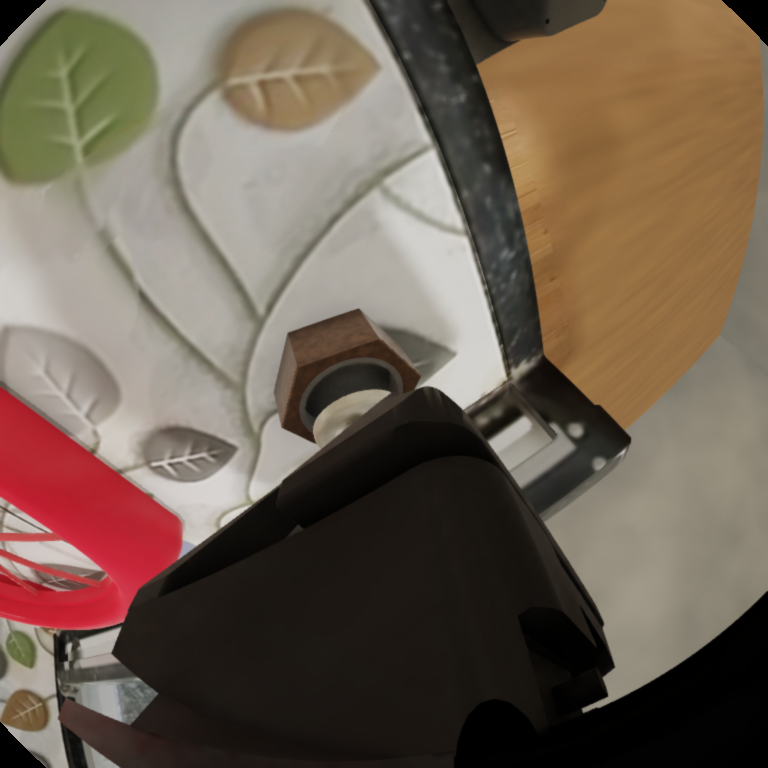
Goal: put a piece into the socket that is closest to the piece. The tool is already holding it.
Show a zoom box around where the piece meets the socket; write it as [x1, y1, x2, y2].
[270, 300, 440, 470]
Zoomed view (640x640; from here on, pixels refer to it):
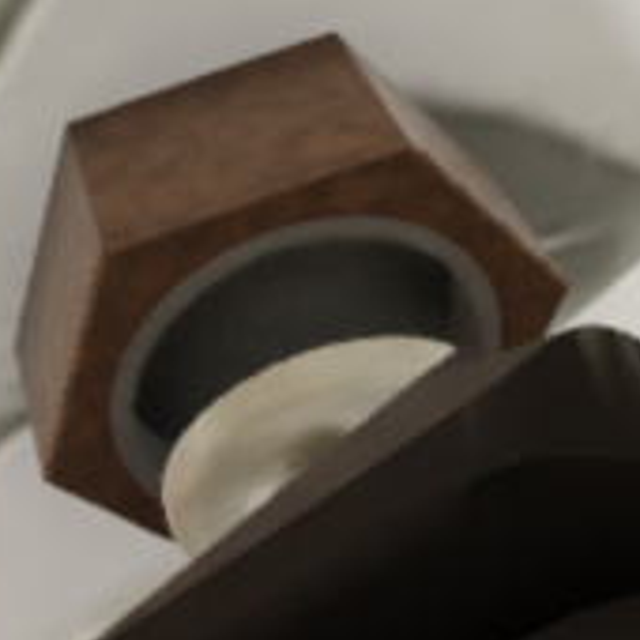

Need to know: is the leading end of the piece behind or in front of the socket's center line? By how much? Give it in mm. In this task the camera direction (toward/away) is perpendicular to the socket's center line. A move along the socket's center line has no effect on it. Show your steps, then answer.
Leading end at [331, 448], socket at [312, 385]
Gap along the axis ≈ 4.3 mm
Pushed straight in, it lands at [316, 414]
Its miss has a component of 27.6 px away from the viewer
Scale that way ≈ 7.94 px/mm
Offset = 27.6 / 7.94 = 3.5 mm
So: 3.5 mm behind

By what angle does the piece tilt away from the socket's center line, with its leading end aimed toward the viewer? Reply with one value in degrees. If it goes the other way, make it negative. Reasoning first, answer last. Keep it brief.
Leading end at [331, 448]
10 mm back along its center line: [368, 545]
If it were straight, that would be at [370, 534]
The difference has a component of 10.5 px away from the viewer
At about 7.4 px/mm, that's 10.5 / 7.4 = 1.4 mm
Its tail end leans asin(1.4 / 10) = 8° that way, so its leading end points toward the viewer
So: 8

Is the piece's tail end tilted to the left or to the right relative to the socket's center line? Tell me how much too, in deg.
3° left

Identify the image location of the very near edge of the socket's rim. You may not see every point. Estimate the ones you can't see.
[255, 257]

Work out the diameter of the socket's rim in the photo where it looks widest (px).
365

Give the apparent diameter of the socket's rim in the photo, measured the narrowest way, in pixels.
252

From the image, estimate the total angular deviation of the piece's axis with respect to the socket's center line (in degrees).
9
